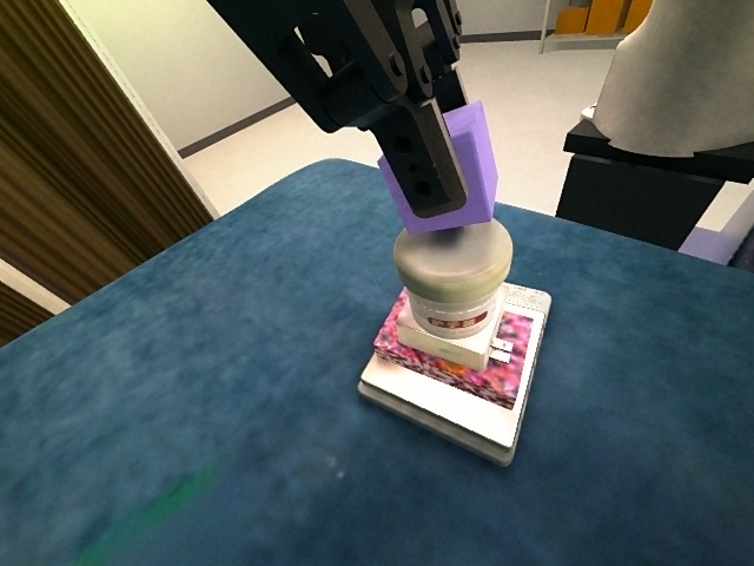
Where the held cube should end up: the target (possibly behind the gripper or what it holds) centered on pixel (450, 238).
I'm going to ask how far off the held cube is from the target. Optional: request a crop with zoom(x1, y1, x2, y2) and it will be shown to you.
zoom(340, 130, 520, 310)
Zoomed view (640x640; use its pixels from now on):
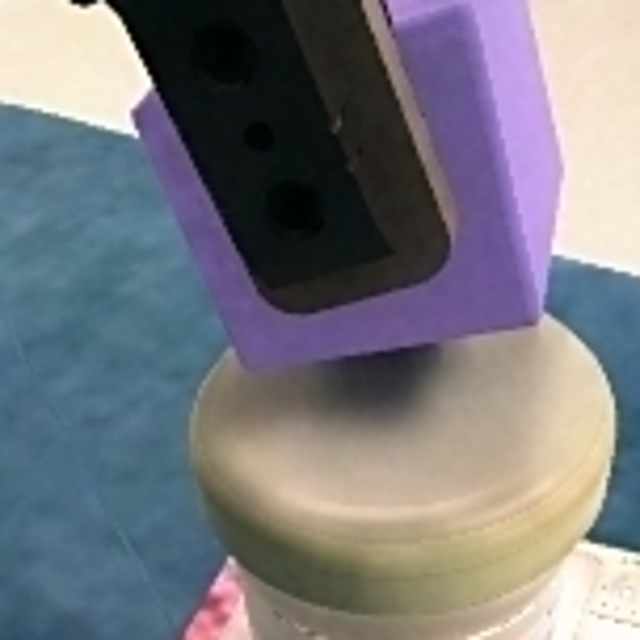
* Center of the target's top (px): (391, 384)
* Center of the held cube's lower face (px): (407, 272)
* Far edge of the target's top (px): (390, 275)
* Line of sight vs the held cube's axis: 63°
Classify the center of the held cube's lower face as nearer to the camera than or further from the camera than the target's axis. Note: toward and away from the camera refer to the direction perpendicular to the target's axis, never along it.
Further
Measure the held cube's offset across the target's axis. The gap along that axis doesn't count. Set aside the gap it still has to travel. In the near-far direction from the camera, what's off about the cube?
It's too far from the camera.
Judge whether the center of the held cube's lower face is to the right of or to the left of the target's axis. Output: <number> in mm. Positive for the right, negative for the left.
2.2
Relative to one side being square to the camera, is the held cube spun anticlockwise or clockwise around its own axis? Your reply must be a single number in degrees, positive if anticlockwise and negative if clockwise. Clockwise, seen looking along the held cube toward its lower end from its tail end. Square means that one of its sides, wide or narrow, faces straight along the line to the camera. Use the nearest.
-17
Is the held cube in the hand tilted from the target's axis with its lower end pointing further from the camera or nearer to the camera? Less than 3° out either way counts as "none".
Nearer
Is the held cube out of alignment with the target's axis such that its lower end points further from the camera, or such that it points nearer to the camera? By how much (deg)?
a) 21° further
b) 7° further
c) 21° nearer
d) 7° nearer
d
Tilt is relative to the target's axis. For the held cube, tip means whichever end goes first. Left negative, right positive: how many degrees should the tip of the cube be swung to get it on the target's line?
-14°
